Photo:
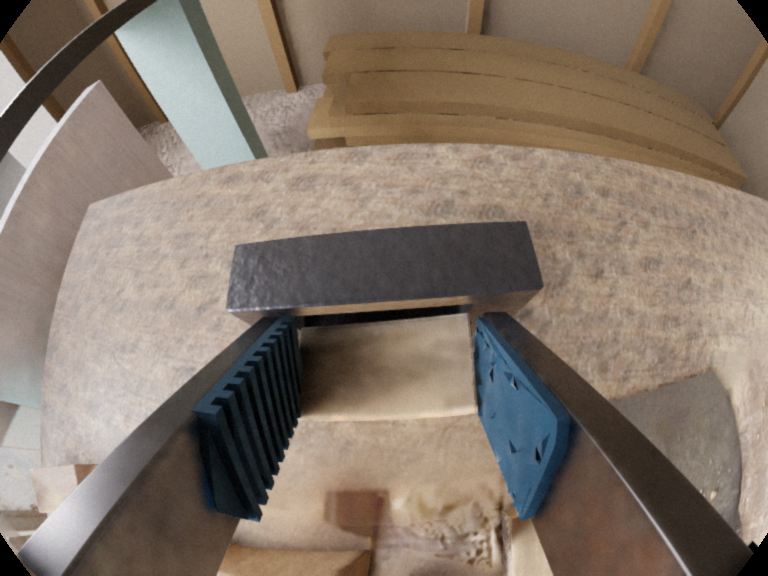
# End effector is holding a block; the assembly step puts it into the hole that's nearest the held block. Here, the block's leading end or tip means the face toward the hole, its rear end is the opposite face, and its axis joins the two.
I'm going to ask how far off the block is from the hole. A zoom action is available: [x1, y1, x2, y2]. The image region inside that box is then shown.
[250, 176, 650, 576]
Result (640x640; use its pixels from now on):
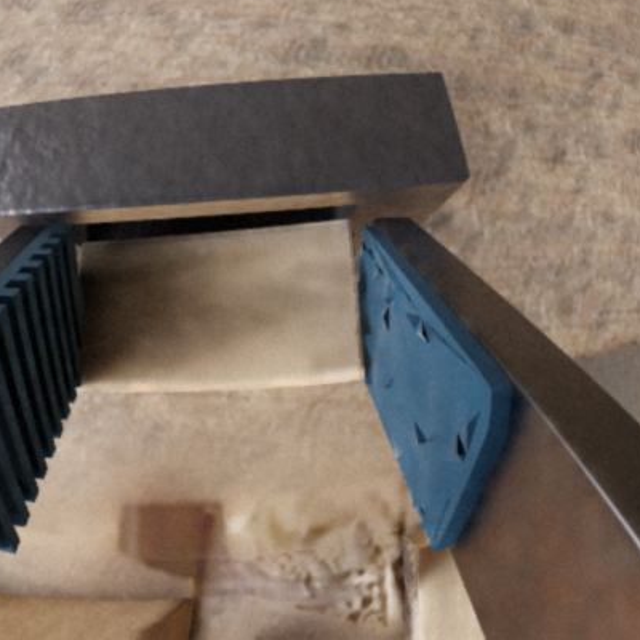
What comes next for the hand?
Twist the block 7 deg clockwise, as seen from its rear end. Move the block 0.002 m to the left and 0.003 m toward the viewer. Then slide it straight in.
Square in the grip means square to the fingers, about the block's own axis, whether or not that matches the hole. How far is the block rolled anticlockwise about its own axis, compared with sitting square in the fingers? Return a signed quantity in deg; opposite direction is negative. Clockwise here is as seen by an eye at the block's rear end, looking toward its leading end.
10
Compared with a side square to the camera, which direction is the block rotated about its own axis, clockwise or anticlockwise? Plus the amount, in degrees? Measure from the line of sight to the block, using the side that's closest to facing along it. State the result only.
Anticlockwise, 10 deg
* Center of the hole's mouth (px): (207, 232)
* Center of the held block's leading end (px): (218, 242)
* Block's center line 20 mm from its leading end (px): (222, 362)
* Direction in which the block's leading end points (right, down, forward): [-0.04, -0.92, 0.39]
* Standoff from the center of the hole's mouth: 0.001 m
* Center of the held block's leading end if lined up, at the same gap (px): (207, 238)
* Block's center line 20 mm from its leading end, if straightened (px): (224, 362)
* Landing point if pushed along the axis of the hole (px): (217, 236)
